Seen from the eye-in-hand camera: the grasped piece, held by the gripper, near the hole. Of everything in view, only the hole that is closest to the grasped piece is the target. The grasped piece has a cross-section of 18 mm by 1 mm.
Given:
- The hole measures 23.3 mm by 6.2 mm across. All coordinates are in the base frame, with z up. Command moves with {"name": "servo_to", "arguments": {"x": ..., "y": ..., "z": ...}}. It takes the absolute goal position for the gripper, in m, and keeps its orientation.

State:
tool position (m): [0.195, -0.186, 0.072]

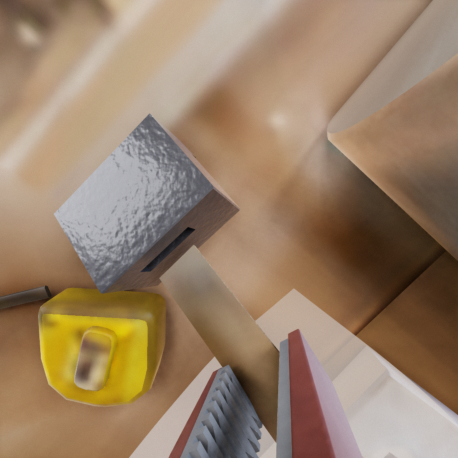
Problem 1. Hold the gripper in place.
{"name": "servo_to", "arguments": {"x": 0.195, "y": -0.186, "z": 0.072}}
